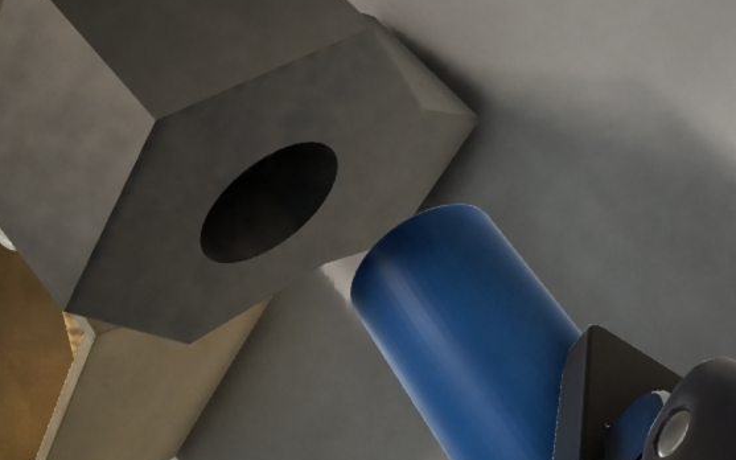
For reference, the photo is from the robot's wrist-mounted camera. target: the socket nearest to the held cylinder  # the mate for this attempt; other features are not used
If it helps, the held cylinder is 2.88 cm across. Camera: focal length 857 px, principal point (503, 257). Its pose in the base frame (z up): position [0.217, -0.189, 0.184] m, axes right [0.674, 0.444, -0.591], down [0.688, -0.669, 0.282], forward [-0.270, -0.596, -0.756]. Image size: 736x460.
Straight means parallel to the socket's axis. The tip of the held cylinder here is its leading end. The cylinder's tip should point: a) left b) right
a
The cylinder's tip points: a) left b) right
b
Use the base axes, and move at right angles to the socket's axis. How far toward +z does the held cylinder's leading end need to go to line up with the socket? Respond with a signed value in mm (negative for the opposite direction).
6.9
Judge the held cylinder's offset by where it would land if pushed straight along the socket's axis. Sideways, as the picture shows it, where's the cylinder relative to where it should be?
Too far right
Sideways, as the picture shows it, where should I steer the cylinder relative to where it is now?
Further left
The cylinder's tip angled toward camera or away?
away
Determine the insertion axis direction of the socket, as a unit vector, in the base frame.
[-1.00, 0.00, 0.00]
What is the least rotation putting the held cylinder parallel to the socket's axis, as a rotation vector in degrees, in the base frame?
[0, 14, -4]
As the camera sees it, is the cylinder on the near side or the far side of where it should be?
the near side
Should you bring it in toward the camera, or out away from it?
Out away from it
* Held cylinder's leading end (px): (420, 261)
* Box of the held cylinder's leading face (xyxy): [347, 200, 489, 317]
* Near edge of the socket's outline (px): (240, 174)
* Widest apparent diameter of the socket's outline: 165 px
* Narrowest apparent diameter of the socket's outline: 80 px
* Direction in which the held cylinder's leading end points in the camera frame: [-0.54, -0.69, 0.48]
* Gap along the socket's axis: 29.5 mm
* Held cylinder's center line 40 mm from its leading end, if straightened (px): (577, 428)
